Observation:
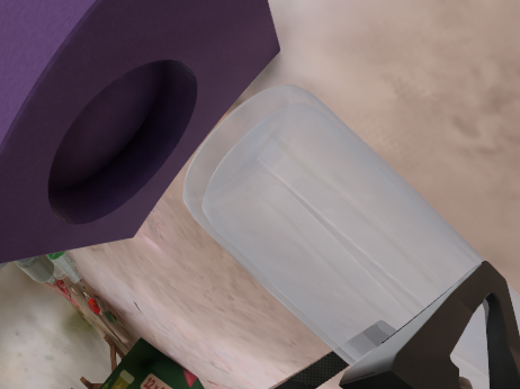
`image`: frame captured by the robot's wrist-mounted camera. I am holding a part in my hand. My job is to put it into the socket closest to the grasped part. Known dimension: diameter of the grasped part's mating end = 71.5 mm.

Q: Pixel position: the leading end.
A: [241, 144]

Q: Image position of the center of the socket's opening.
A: [128, 147]

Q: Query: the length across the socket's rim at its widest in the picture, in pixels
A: 200

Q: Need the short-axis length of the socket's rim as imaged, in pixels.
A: 97

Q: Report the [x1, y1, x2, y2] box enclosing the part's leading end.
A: [181, 82, 295, 200]

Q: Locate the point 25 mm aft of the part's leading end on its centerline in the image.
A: [282, 183]

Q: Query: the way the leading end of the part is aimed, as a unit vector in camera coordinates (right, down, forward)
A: [-0.72, -0.69, 0.02]

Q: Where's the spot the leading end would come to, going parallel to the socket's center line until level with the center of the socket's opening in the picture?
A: [198, 109]

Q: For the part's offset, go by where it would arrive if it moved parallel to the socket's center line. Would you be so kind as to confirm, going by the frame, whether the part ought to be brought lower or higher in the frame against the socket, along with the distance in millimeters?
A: Lower, 30 mm

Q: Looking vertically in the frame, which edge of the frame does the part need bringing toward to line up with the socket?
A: The bottom edge

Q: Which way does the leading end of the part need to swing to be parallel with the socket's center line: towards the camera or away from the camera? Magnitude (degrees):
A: 4° towards

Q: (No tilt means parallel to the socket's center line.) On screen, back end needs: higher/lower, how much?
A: Higher, 5°

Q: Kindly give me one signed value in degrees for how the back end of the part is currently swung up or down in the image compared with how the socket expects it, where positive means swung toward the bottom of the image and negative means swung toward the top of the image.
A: +5°

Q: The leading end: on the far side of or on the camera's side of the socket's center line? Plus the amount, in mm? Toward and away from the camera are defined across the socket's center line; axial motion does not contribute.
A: 28 mm to the far side

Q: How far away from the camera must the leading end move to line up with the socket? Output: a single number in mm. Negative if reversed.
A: -28
